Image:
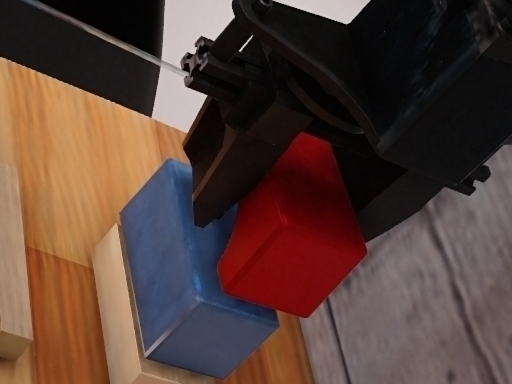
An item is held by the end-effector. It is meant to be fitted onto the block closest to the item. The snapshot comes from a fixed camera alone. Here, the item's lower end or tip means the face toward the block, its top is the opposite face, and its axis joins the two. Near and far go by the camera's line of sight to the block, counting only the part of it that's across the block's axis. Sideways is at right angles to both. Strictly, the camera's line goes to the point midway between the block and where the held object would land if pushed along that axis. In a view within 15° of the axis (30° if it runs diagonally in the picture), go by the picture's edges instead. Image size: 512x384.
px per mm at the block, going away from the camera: 1.8
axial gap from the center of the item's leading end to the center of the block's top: 8.2 mm
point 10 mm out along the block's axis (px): (243, 216)
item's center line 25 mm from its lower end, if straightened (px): (293, 174)
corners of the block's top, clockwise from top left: (167, 153), (246, 182), (285, 328), (199, 301)
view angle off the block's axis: 58 degrees
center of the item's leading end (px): (243, 230)
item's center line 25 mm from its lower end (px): (293, 173)
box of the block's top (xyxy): [167, 153, 285, 328]
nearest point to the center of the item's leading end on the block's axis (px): (240, 220)
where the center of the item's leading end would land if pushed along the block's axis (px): (227, 248)

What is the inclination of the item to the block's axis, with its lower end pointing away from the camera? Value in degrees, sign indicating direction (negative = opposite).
0

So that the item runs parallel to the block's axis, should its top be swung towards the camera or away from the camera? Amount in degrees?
0 degrees
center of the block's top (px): (224, 238)

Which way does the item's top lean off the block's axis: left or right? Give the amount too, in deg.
left, 1 degree
